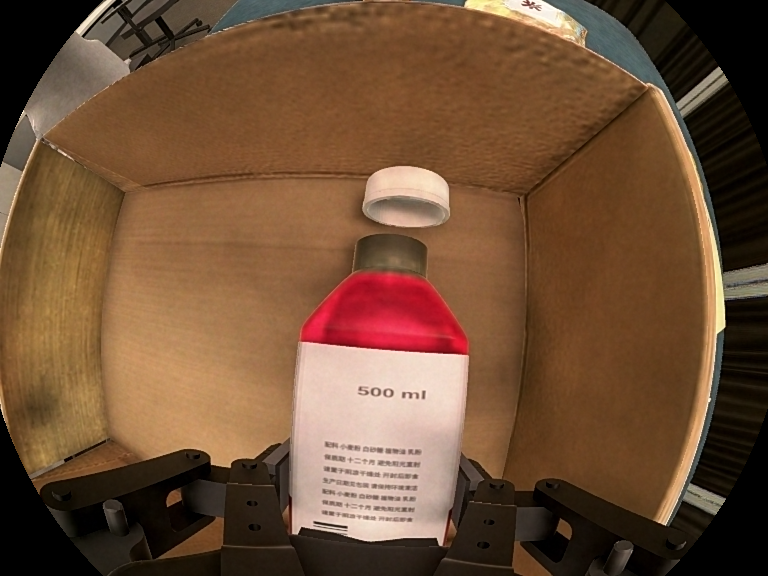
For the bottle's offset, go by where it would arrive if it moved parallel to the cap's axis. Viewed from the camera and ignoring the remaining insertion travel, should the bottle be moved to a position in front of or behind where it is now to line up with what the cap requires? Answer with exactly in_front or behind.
in_front
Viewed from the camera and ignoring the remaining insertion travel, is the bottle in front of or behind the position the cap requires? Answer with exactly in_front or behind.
behind
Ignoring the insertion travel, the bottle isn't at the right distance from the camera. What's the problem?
It's too far from the camera.
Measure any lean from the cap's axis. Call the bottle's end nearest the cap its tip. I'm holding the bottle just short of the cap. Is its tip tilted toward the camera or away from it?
Away from the camera.
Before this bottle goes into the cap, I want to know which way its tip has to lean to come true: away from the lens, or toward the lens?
Toward the lens
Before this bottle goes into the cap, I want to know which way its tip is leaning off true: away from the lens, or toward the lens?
Away from the lens
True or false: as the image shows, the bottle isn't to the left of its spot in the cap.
False
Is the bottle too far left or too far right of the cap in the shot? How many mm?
Left, 5 mm
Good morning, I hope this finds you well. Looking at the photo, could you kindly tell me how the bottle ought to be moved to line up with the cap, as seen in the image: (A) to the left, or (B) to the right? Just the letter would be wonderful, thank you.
B
